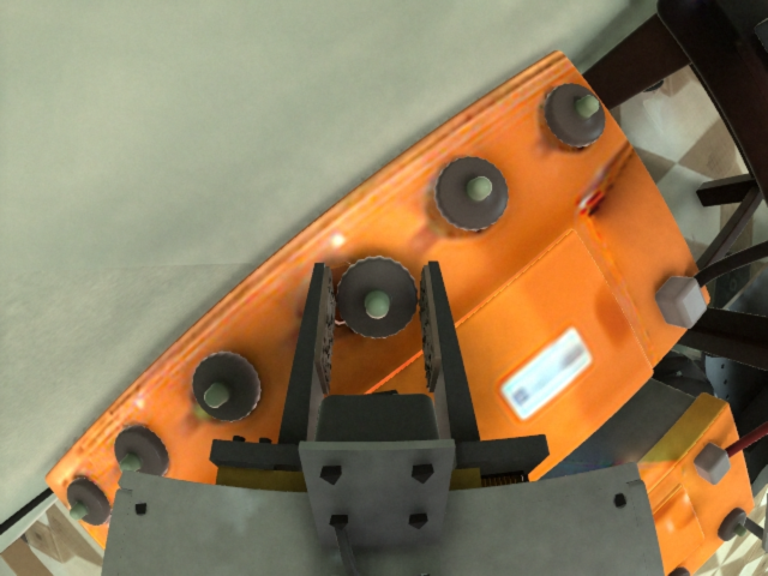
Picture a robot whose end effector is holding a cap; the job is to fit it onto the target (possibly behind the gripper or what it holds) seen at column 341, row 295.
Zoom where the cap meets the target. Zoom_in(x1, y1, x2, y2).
zoom_in(230, 150, 480, 400)
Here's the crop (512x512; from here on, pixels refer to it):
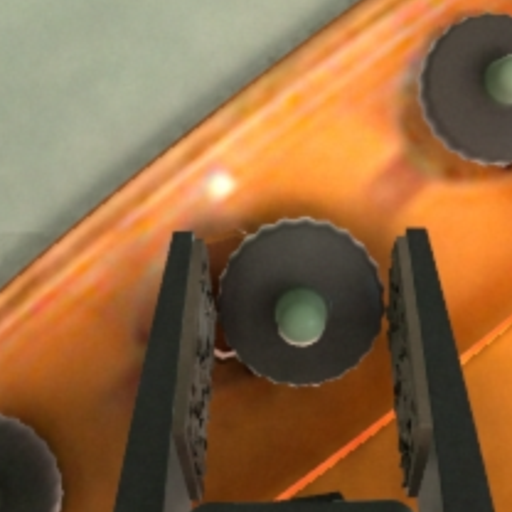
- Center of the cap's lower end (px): (301, 298)
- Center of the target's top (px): (228, 297)
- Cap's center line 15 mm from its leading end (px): (301, 314)
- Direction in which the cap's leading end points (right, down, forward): [-0.02, -0.19, 0.98]
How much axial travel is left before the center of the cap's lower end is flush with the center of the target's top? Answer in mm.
Hard to tell when looking along the axis: about 0 to 6 mm. A look from the side would help.
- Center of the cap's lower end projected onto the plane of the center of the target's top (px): (300, 296)
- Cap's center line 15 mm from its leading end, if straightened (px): (302, 304)
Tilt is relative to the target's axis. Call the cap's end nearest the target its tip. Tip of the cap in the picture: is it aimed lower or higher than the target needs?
higher
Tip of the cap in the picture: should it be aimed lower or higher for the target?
lower
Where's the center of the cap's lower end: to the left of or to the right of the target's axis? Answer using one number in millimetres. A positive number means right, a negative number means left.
16
